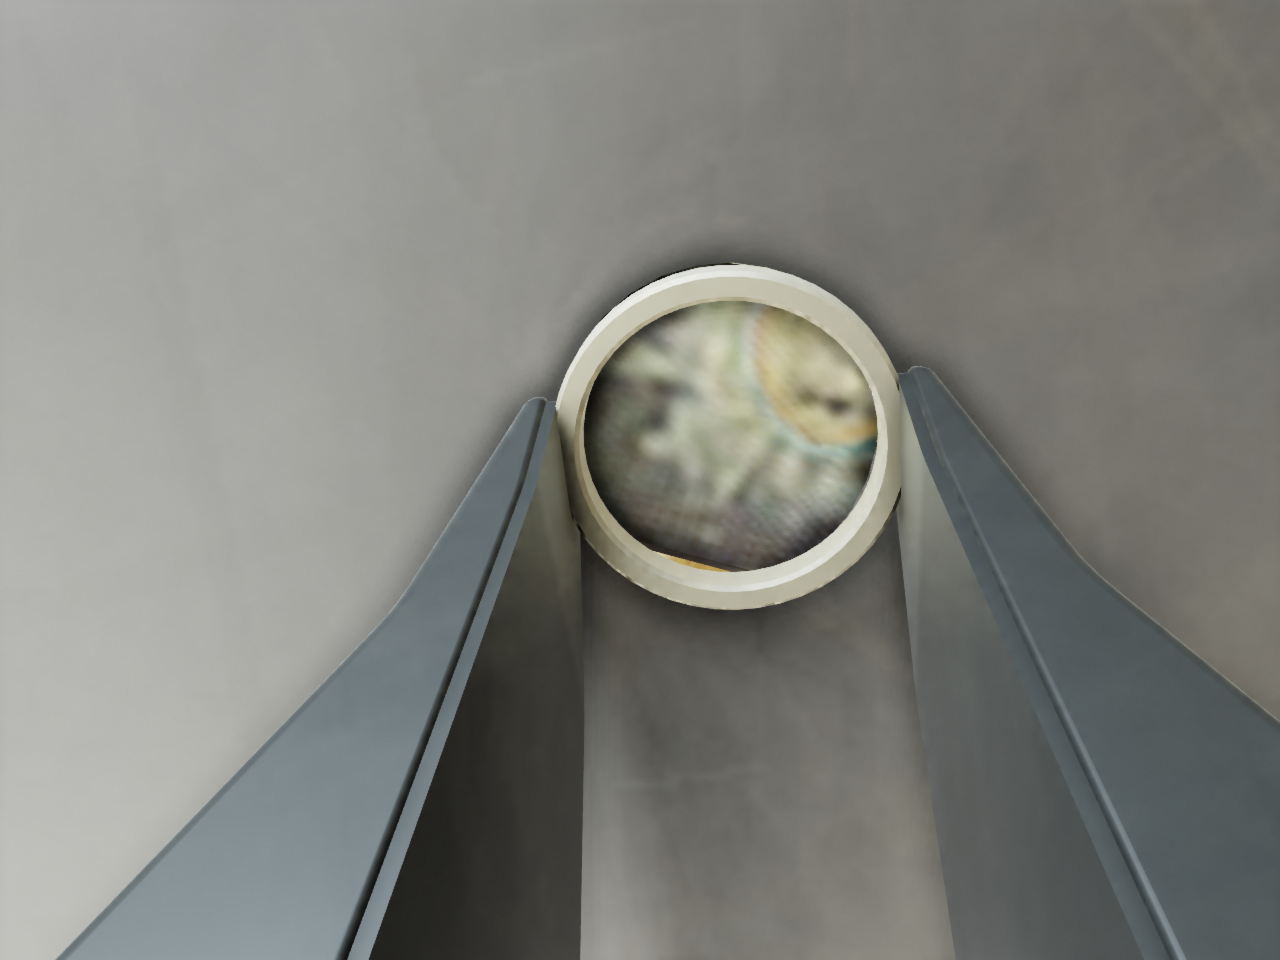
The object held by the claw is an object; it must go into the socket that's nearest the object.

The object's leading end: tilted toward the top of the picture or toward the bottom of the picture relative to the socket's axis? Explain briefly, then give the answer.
Leading end at (728, 439)
10 mm back along its center line: (728, 480)
If it were straight, that would be at (752, 459)
The difference has a component of 20.8 px toward the bottom of the picture
At about 12.53 px/mm, that's 20.8 / 12.53 = 1.7 mm
Its tail end leans asin(1.7 / 10) = 10° that way, so its leading end points toward the top of the picture
Final answer: Up
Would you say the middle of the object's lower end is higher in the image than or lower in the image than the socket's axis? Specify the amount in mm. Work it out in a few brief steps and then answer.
Leading end at (728, 439), socket at (724, 432)
Gap along the axis ≈ 4.4 mm
Pushed straight in, it lands at (720, 431)
Its miss has a component of 1.0 px toward the top of the picture
Scale that way ≈ 10.78 px/mm
Offset = 1.0 / 10.78 = 0.1 mm
Final answer: 0.1 mm higher
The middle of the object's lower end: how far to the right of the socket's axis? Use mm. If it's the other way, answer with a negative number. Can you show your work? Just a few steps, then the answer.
Leading end at (728, 439), socket at (724, 432)
Gap along the axis ≈ 4.4 mm
Pushed straight in, it lands at (720, 431)
Its miss has a component of 4.1 px left
Scale that way ≈ 10.76 px/mm
Offset = 4.1 / 10.76 = 0.4 mm
Final answer: -0.4
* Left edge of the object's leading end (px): (556, 431)
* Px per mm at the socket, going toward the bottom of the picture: 10.8
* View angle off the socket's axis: 14°
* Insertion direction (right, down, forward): [-0.10, -0.20, 0.98]
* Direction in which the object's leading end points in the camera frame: [0.08, -0.36, 0.93]
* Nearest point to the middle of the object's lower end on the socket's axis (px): (733, 440)
